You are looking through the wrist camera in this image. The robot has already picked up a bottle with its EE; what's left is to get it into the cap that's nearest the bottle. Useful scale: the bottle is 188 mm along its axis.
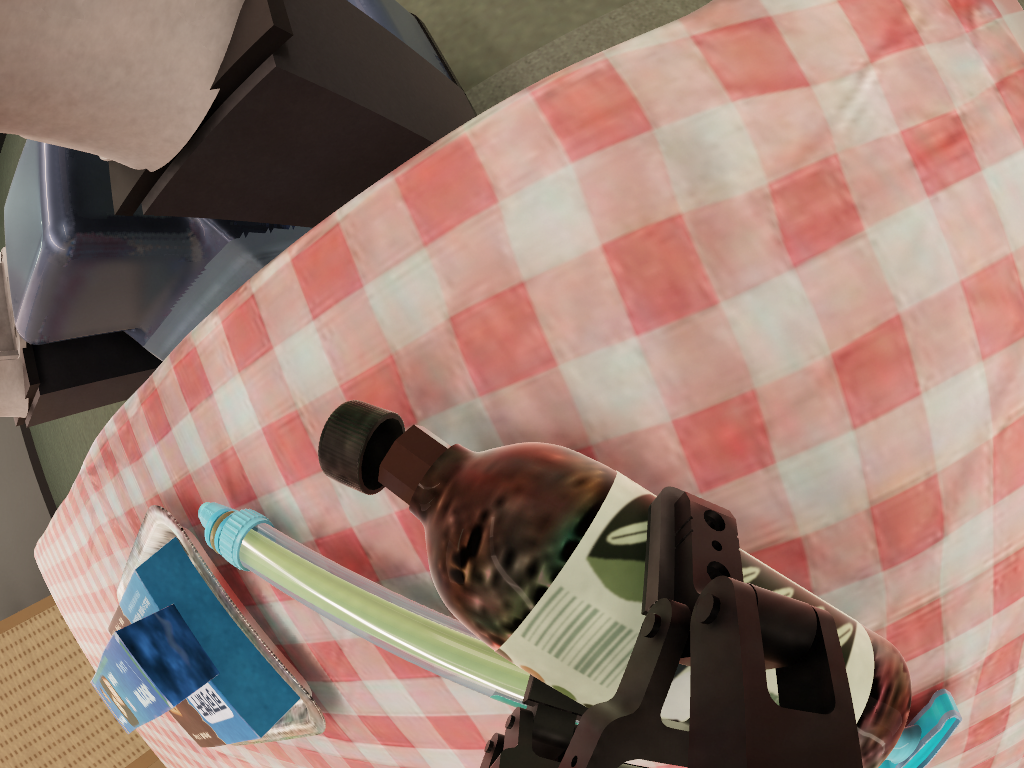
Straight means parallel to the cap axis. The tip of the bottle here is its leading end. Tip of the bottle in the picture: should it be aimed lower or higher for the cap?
lower

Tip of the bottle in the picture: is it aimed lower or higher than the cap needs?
higher

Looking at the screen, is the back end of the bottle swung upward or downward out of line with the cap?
downward

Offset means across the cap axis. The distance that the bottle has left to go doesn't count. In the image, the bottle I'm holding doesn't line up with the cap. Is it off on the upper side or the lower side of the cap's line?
upper

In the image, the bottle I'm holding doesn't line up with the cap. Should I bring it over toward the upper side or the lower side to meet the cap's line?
lower

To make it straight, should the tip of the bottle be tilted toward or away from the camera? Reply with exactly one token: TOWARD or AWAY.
AWAY

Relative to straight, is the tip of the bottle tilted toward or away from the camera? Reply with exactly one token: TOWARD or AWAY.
TOWARD

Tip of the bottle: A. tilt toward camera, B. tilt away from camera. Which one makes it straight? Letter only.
B
